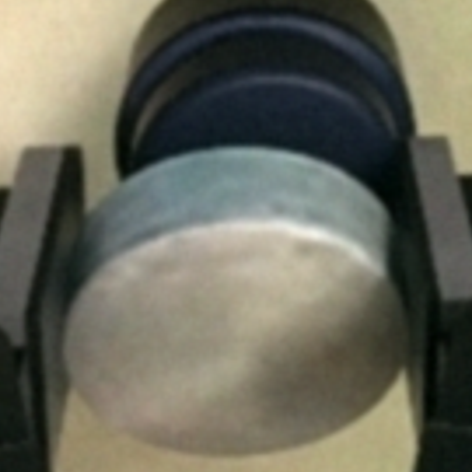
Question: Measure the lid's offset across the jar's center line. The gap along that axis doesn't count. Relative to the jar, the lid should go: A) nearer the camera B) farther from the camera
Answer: A
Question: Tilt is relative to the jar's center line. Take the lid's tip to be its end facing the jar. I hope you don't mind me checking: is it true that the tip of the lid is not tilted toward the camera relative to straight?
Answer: No
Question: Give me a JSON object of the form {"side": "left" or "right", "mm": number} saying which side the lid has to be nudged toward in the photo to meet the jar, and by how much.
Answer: {"side": "right", "mm": 3.4}
